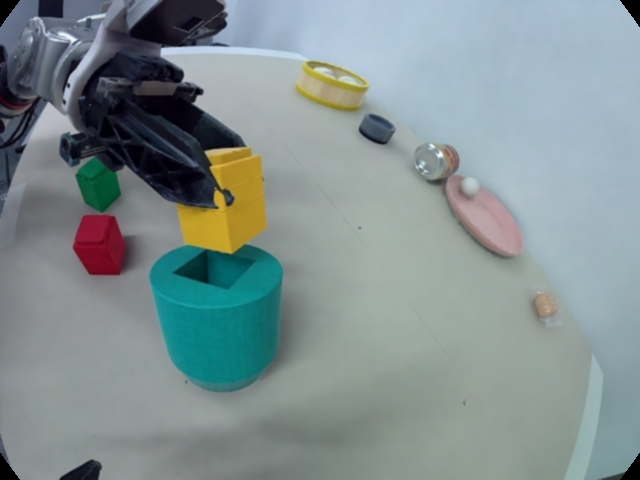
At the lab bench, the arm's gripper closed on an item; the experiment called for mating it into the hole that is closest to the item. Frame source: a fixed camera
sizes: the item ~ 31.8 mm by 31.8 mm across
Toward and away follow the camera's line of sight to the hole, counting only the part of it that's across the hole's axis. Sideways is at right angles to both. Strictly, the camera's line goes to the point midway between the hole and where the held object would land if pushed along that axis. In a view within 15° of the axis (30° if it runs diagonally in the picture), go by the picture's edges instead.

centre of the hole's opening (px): [215, 266]
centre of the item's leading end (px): [226, 235]
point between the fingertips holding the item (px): [249, 189]
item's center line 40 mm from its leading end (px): [215, 157]
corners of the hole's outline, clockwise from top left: [171, 273], [206, 249], [256, 260], [228, 289]
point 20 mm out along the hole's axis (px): [214, 230]
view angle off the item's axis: 68°
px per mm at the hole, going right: 1.9
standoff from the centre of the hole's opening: 1.59 cm
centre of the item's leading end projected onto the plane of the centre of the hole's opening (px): [226, 263]
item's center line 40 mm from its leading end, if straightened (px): [228, 156]
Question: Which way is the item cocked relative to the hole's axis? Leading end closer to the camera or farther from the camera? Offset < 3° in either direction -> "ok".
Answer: ok
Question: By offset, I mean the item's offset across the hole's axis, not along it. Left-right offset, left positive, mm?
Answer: -6.1 mm
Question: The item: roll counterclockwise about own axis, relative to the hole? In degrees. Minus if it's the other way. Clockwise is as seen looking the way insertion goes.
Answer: -9
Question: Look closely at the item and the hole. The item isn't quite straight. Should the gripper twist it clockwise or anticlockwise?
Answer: anticlockwise
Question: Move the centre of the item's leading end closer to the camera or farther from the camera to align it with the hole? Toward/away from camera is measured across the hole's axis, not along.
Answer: closer
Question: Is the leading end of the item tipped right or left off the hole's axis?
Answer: right
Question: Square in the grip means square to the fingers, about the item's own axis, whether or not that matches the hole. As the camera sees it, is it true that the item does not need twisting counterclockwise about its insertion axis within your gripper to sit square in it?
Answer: No
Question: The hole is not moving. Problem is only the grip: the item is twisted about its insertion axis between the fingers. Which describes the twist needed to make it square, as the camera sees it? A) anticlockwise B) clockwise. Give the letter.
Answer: A
